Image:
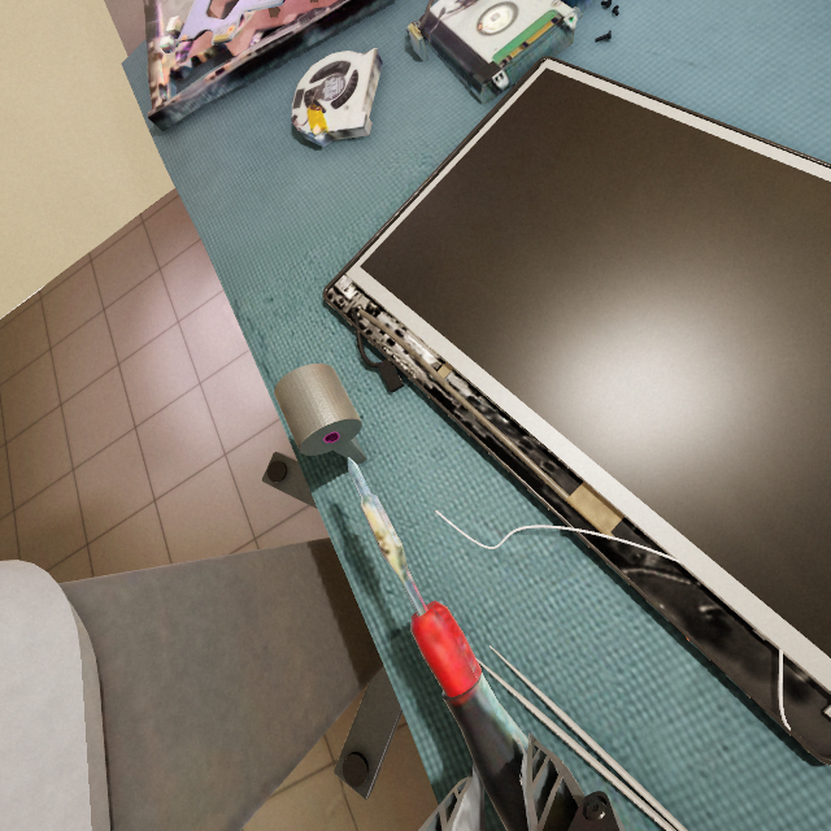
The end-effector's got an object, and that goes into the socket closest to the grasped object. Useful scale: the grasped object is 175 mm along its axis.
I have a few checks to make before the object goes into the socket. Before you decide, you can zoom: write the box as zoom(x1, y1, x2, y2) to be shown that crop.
zoom(270, 390, 400, 520)
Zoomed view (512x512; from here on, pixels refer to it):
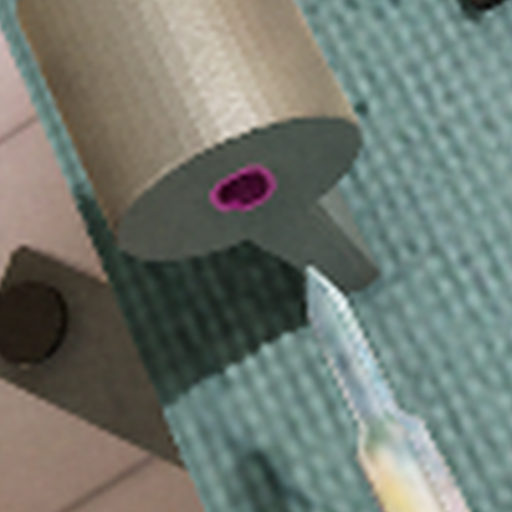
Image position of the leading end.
[306, 269]
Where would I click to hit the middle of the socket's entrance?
[244, 190]
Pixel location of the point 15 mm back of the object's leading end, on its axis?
[370, 380]
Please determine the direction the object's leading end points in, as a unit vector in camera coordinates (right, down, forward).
[-0.53, -0.82, 0.22]
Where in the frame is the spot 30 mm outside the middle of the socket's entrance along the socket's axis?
[355, 418]
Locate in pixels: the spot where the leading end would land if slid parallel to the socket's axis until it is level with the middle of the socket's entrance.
[268, 192]
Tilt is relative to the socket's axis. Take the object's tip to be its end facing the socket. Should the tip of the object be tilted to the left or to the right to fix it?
The tip should be tilted to the right.
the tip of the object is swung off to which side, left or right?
left
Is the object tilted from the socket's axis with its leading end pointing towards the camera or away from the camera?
Towards
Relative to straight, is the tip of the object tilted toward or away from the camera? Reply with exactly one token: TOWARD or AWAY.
TOWARD
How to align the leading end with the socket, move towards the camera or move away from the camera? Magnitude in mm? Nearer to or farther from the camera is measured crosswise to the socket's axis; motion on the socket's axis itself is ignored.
4 mm towards
